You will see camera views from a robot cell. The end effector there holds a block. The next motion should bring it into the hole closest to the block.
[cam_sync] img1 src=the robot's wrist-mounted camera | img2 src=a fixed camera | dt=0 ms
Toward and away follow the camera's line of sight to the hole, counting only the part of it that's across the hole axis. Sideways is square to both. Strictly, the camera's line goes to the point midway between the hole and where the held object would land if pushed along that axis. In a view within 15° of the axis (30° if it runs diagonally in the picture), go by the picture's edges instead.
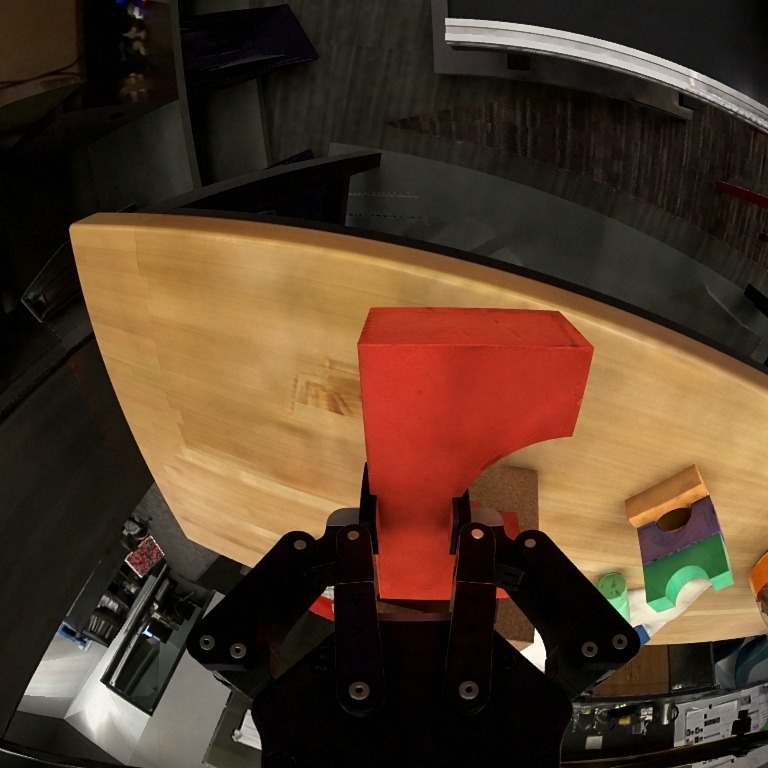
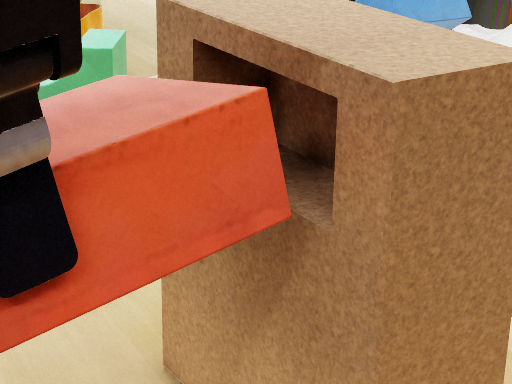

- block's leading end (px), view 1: (446,573)
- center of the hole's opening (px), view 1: (440,586)
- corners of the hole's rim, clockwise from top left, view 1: (388,547), (501,569), (495,623), (372,599)
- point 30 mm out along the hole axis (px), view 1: (449,566)
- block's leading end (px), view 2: (198,140)
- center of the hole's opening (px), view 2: (257,128)
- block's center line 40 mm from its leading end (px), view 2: (78,187)
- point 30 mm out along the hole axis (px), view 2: (167,145)
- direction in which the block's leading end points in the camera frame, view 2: [0.77, -0.34, 0.55]
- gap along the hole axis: 19.9 mm
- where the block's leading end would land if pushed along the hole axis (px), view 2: (257,129)
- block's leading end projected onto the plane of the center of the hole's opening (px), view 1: (440,585)

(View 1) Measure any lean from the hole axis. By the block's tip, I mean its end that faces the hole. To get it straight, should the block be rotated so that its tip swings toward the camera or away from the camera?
Away from the camera

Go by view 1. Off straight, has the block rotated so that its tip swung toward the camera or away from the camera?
Toward the camera

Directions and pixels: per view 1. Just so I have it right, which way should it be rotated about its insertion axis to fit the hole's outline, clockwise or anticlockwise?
Clockwise

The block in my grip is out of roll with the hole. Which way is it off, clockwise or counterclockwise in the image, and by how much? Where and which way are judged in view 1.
Counterclockwise, by 10°.

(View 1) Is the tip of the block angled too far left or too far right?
Too far right

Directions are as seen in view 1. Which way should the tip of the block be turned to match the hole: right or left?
Left

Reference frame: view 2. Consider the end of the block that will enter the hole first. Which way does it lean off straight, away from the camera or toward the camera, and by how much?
Away from the camera, 3°
